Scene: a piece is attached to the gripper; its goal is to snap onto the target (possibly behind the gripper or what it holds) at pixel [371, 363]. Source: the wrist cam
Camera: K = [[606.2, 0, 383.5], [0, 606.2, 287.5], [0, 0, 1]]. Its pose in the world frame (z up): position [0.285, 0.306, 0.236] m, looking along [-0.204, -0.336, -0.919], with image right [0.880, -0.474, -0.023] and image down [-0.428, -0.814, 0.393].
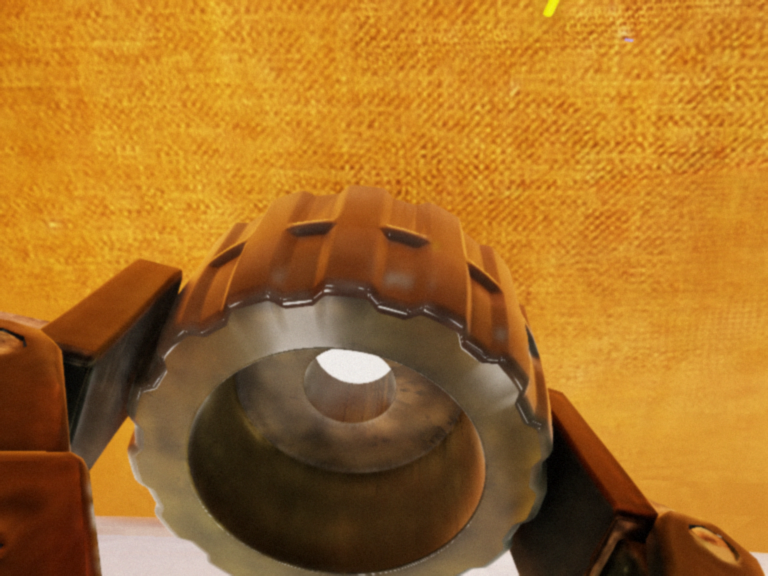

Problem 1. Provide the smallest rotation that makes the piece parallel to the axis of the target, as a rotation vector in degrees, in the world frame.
[-3, 3, 0]
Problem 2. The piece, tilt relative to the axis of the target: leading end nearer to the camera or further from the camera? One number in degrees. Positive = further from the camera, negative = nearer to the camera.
-5
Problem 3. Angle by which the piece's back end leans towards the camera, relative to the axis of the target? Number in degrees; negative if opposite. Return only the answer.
-5
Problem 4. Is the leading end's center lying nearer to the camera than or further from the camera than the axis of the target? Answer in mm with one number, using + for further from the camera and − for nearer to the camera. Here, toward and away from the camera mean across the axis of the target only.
-6.2
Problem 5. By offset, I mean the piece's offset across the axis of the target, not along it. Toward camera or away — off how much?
6.2 mm toward the camera.
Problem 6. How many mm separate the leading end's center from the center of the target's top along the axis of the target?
4.9 mm
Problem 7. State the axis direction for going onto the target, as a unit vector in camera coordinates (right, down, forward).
[0.02, -0.39, 0.92]
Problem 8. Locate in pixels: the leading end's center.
x=356, y=346
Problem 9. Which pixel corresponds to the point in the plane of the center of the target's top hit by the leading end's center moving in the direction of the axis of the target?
x=358, y=333
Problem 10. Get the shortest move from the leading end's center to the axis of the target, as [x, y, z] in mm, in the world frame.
[-0.9, -6.8, 0.0]
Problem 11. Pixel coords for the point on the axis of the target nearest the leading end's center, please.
x=370, y=377
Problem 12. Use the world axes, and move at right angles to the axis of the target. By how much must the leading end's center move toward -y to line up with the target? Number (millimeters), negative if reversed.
6.8
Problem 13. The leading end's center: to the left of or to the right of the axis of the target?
left
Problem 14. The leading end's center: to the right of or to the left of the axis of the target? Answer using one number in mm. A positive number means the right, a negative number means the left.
-3.1
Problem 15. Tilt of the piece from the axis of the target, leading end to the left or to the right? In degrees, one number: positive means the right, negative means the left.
1
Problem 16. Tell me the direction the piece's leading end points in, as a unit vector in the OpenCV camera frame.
[0.05, -0.46, 0.88]
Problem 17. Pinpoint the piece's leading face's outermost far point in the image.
x=344, y=471
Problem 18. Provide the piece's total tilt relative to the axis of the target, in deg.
5 degrees
